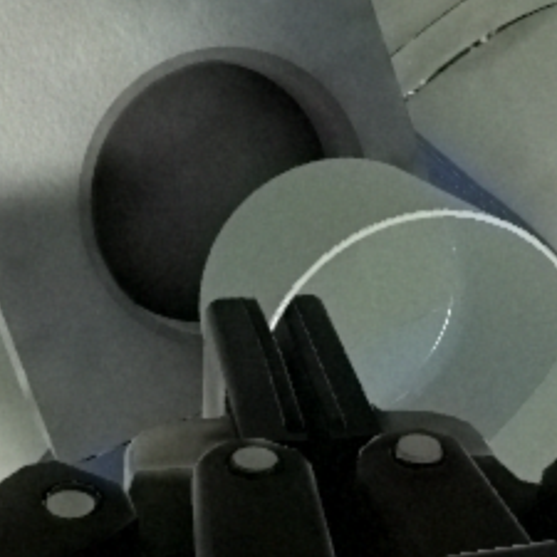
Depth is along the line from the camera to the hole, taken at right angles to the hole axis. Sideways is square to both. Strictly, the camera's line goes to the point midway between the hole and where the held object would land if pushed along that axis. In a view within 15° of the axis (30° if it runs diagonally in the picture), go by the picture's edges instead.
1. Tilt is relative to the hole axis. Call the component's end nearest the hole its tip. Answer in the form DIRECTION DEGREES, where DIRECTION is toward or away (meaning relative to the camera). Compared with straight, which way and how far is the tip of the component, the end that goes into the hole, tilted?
away 3
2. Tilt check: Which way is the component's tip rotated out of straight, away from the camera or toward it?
The tip is rotated 3° away from the camera.
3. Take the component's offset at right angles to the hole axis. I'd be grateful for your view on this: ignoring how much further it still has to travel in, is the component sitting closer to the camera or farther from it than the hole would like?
farther
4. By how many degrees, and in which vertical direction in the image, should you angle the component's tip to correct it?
8° down
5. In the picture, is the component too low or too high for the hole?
It's too low in the picture.
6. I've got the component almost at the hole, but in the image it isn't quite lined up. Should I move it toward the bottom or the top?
top
